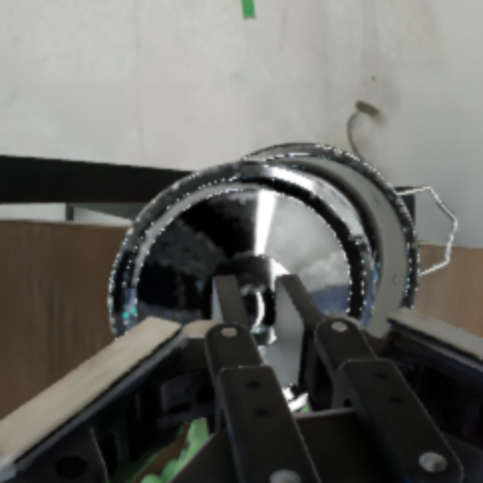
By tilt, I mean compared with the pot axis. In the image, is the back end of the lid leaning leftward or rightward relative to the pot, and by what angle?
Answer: Rightward, 3°

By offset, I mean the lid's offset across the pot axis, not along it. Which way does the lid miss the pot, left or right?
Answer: left

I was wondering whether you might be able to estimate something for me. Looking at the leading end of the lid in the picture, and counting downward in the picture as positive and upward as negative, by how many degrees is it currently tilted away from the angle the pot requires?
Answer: -3°

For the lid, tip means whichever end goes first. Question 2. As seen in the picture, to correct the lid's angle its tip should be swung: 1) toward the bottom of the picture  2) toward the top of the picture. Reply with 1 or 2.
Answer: 1

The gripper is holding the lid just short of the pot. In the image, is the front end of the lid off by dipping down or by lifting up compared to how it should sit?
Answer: up

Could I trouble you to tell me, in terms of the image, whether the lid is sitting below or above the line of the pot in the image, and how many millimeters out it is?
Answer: Below, 7.2 mm
